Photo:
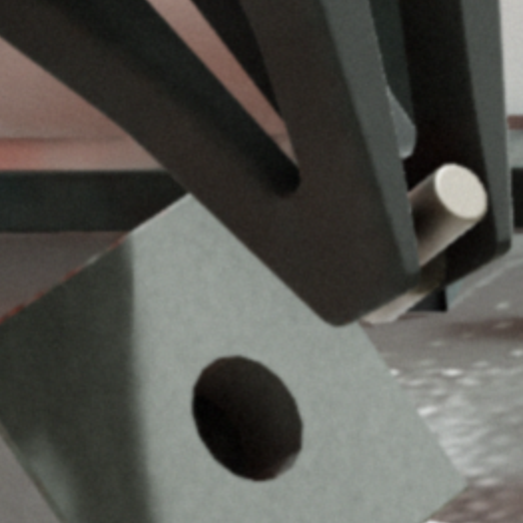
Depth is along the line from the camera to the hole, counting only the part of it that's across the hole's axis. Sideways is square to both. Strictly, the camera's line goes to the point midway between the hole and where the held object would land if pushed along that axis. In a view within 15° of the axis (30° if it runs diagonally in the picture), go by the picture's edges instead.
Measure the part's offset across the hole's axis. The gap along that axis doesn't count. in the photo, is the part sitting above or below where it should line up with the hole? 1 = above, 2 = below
1

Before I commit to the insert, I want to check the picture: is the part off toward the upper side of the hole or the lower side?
It's off toward the upper side in the picture.

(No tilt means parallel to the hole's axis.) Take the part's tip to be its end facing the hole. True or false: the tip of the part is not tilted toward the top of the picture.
True

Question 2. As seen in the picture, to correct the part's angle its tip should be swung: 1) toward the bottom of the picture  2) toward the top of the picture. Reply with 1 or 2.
2

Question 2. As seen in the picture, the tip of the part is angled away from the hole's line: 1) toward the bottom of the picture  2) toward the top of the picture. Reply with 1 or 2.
1

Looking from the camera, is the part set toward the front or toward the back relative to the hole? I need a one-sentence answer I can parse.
It is set toward the front.
